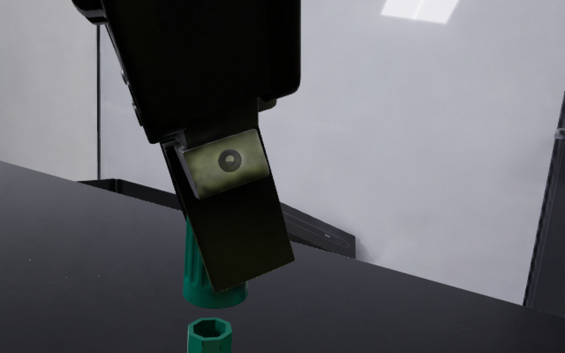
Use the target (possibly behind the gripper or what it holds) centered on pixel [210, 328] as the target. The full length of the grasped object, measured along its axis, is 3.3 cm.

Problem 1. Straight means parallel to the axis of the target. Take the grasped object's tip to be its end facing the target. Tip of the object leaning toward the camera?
No

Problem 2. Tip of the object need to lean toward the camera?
Yes

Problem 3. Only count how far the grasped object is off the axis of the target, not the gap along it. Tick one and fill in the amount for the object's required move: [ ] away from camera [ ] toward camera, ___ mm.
Away from camera, 6.5 mm

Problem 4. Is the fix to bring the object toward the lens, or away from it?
Away from the lens, 6.5 mm.

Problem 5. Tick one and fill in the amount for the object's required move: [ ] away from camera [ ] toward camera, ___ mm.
Away from camera, 6.5 mm

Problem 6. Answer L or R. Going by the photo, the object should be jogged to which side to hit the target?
L

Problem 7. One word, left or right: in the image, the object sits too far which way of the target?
right
